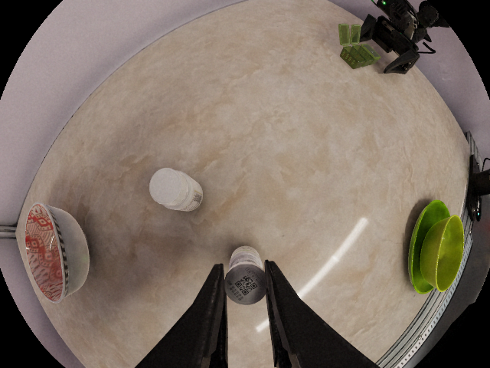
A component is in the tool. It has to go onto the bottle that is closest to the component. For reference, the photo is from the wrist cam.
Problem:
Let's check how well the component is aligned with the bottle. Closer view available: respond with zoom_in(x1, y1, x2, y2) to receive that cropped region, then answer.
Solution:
zoom_in(190, 230, 290, 330)
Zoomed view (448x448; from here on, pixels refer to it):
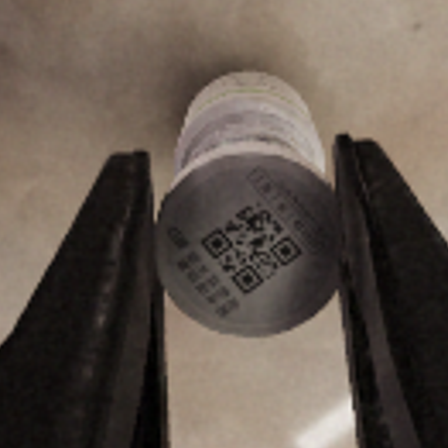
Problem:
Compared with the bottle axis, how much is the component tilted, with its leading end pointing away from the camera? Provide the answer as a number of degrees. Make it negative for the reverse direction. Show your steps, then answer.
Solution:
If it were straight, the component would be seen about 21° from end-on
It's seen about 10° from end-on
Its rear end leans 21 - 10 = 11° toward the camera, so its leading end points away from the camera
Final answer: 11
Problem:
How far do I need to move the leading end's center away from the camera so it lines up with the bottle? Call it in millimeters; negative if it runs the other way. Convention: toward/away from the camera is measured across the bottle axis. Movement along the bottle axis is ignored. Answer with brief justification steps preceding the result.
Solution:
Leading end at (251, 231), bottle at (250, 195)
Gap along the axis ≈ 26.0 mm
Pushed straight on, it lands at (249, 179)
Its miss has a component of 16.5 px toward the camera
Scale that way ≈ 5.4 px/mm
Offset = 16.5 / 5.4 = 3.1 mm
Final answer: 3.1
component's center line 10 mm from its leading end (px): (251, 245)
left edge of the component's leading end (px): (157, 232)
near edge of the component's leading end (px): (249, 141)
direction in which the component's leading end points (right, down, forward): [0.00, 0.36, 0.93]
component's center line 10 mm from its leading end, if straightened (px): (251, 258)
